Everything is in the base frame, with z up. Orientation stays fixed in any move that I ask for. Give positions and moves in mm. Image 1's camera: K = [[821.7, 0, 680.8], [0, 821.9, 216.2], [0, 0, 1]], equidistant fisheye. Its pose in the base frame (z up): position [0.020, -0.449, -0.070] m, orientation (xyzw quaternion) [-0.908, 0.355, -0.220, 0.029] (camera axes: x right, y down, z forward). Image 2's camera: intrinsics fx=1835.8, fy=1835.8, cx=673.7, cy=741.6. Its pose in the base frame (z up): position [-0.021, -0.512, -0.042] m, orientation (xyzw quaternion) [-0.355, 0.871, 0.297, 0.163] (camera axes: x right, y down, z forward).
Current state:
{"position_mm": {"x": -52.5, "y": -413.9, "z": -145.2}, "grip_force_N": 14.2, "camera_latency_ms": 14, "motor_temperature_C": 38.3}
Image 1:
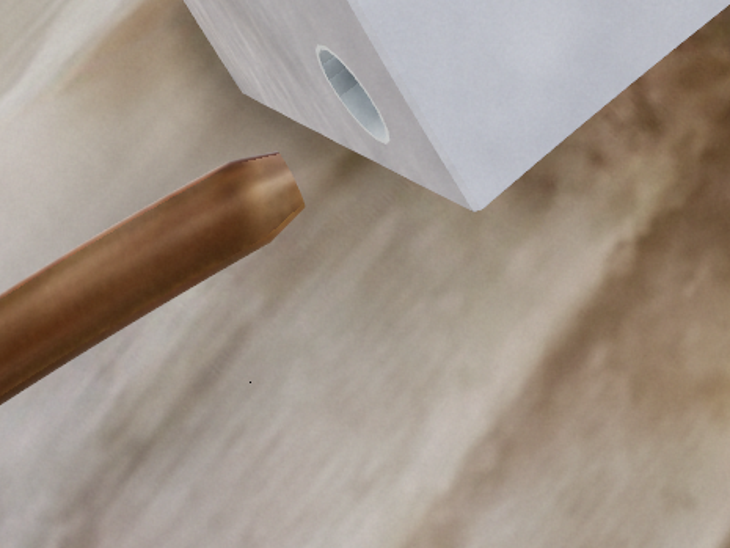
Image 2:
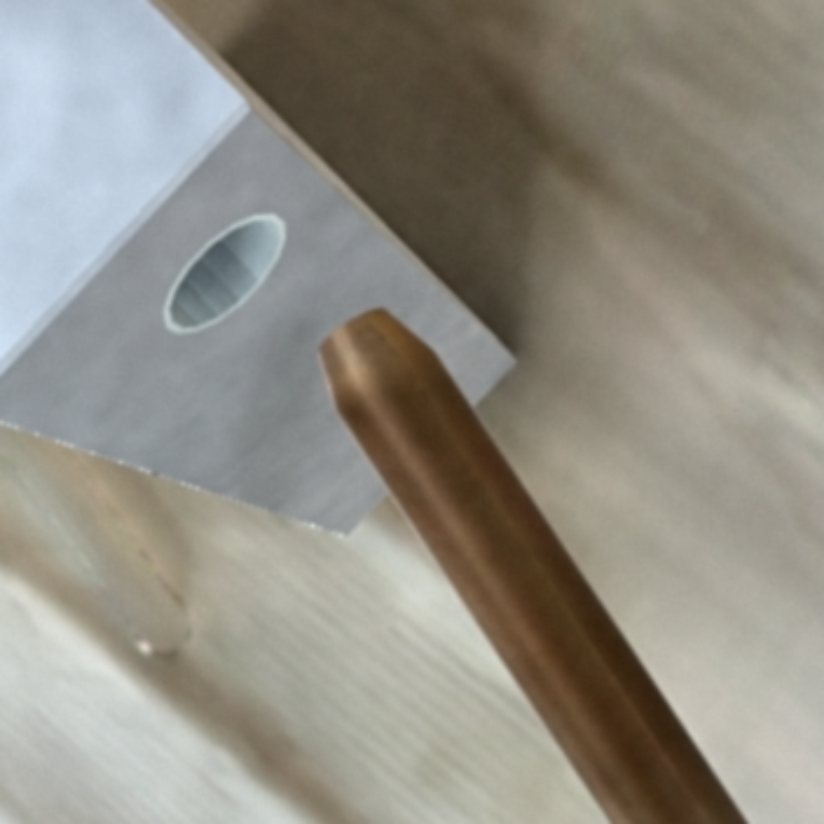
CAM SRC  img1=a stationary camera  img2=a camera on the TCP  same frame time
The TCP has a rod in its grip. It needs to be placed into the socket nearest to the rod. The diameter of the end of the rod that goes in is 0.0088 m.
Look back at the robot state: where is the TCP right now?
{"x": -52.5, "y": -413.9, "z": -145.2}
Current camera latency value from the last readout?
14 ms
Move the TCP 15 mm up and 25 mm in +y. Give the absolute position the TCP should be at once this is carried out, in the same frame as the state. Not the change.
{"x": -52.5, "y": -388.9, "z": -130.2}
